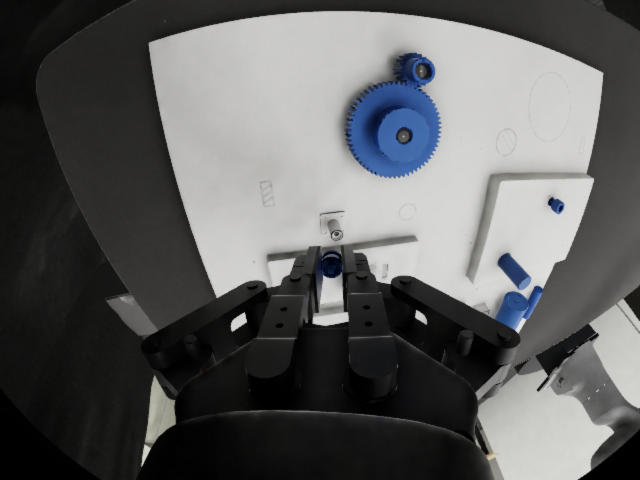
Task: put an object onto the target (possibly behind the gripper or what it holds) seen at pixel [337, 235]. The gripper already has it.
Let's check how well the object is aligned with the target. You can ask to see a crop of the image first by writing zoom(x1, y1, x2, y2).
zoom(280, 210, 380, 310)
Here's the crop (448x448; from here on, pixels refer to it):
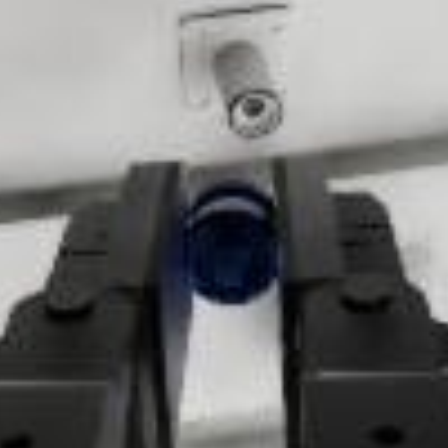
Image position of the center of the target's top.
(256, 115)
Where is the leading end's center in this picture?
(233, 228)
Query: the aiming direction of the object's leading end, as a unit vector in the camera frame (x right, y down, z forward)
[0.07, -0.18, 0.98]
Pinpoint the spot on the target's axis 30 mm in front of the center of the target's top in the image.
(298, 239)
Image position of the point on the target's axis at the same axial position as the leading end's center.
(284, 198)
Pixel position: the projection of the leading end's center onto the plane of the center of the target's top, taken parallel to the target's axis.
(210, 143)
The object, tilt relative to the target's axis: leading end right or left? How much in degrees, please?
Right, 5°
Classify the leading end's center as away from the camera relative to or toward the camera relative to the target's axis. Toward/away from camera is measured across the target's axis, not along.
Away
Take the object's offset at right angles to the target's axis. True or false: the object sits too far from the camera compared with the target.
True
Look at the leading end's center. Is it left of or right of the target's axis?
Left
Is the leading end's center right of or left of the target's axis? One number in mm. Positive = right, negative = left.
-8
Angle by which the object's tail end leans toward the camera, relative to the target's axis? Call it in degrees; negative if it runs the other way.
25
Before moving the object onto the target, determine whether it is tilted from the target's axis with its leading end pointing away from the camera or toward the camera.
Away
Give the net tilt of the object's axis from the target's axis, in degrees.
25°
